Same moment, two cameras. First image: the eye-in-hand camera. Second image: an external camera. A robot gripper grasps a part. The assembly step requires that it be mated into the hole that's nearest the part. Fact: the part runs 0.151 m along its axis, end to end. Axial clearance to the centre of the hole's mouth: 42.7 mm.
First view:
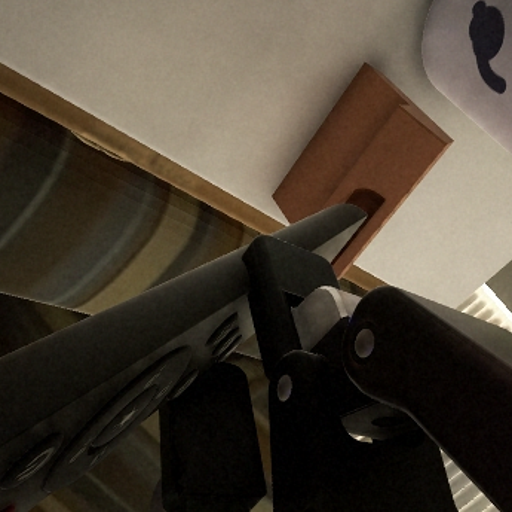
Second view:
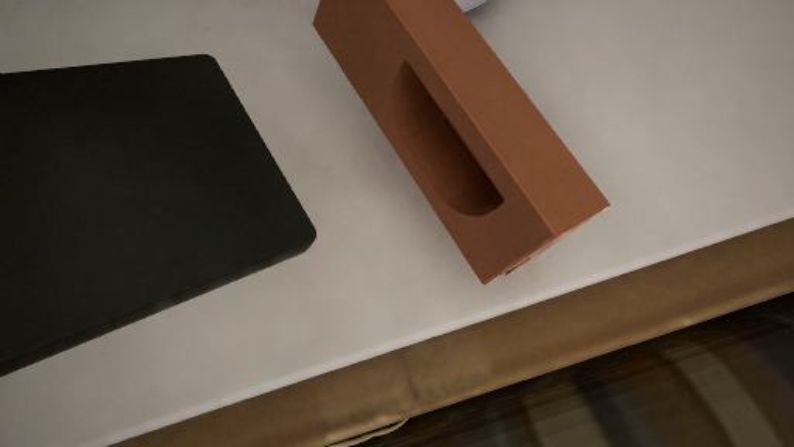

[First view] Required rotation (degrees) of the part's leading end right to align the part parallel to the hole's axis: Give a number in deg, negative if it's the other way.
-1
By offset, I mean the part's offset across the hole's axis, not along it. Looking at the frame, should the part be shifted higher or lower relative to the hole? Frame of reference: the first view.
Lower
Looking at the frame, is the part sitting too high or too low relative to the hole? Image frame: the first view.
Too high
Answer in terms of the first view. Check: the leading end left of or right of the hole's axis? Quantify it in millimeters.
right, 5.8 mm
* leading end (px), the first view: [324, 241]
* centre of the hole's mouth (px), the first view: [344, 222]
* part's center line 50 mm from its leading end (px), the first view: [260, 280]
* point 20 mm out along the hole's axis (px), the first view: [329, 232]
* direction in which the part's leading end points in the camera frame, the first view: [0.35, -0.22, 0.91]
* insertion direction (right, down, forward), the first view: [0.33, -0.23, 0.92]
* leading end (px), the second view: [256, 162]
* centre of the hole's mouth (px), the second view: [435, 148]
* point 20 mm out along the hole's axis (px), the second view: [367, 167]
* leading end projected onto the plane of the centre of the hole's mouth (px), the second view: [430, 121]
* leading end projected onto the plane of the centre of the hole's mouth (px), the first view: [357, 218]
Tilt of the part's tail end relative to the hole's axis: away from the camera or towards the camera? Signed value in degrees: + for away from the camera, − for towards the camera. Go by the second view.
1
